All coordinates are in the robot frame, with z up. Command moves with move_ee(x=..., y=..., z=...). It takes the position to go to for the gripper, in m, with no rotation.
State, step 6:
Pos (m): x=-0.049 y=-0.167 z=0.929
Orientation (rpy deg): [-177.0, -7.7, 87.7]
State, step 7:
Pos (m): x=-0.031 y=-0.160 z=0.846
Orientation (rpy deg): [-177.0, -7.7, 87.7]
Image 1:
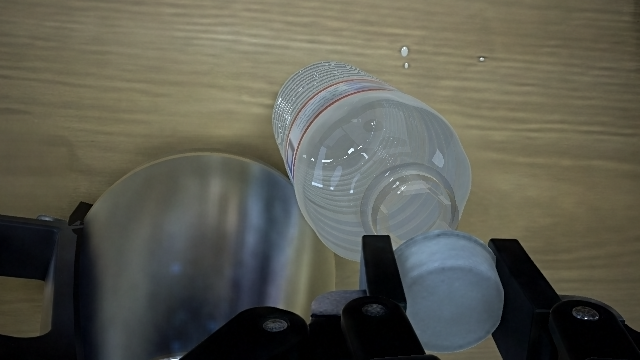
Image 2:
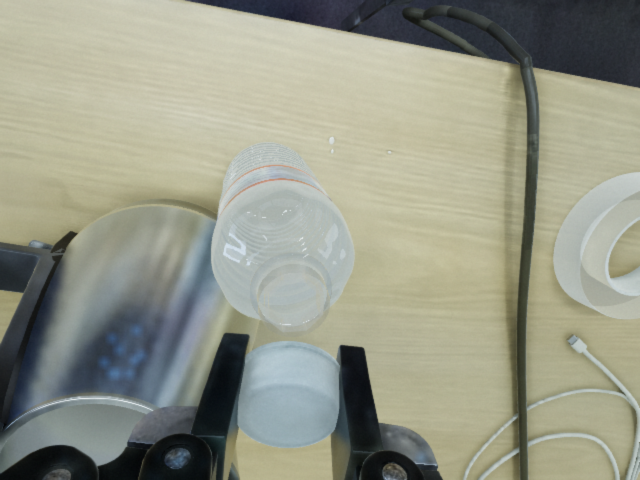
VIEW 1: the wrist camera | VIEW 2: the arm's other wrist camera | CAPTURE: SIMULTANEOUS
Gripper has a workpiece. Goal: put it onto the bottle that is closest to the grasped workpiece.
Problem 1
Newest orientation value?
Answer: [-177.0, -7.7, 87.7]
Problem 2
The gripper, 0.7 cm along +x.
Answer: move_ee(x=-0.024, y=-0.160, z=0.846)
